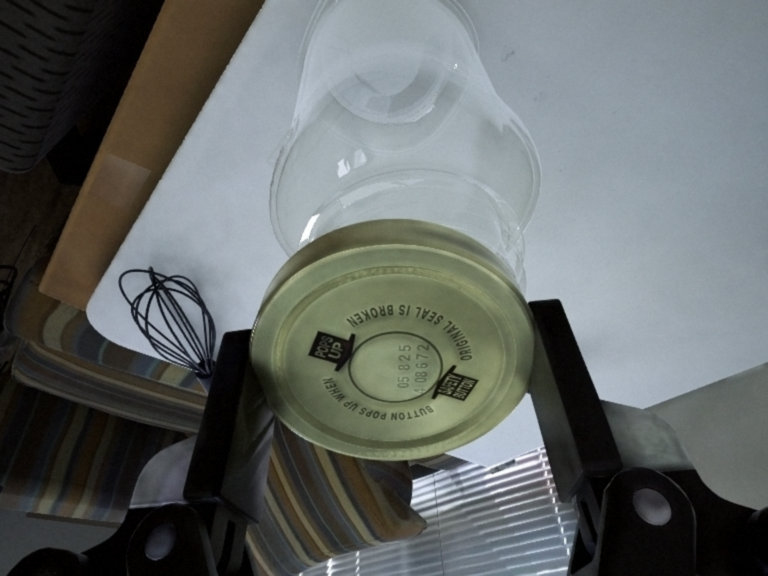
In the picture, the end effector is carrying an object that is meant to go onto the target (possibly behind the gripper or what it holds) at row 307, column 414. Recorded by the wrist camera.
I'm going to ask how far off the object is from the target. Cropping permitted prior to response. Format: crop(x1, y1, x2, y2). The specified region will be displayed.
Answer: crop(200, 136, 640, 576)
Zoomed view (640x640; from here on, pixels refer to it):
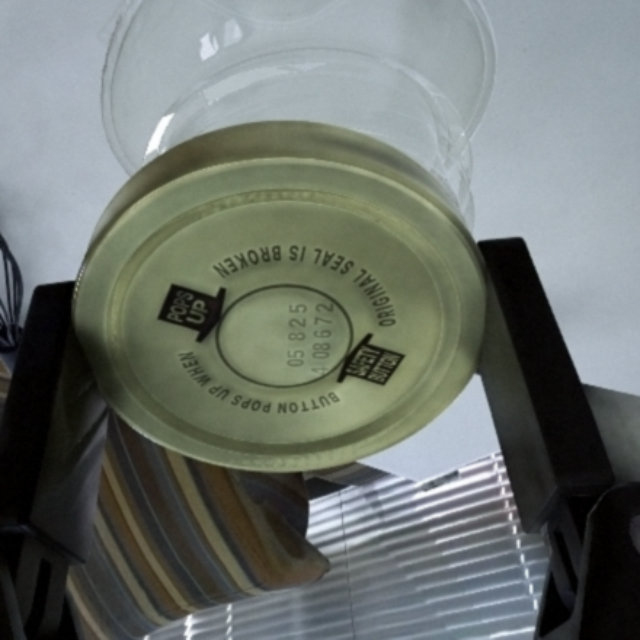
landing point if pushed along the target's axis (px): [277, 252]
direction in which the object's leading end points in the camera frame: [-0.01, -0.53, 0.85]
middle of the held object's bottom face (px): [280, 298]
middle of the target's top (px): [312, 249]
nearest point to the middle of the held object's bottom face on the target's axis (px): [317, 296]
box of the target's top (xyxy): [149, 123, 476, 335]
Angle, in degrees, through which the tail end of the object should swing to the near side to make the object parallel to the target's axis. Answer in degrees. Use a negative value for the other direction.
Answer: -16
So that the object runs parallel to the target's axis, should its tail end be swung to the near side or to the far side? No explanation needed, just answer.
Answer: far side
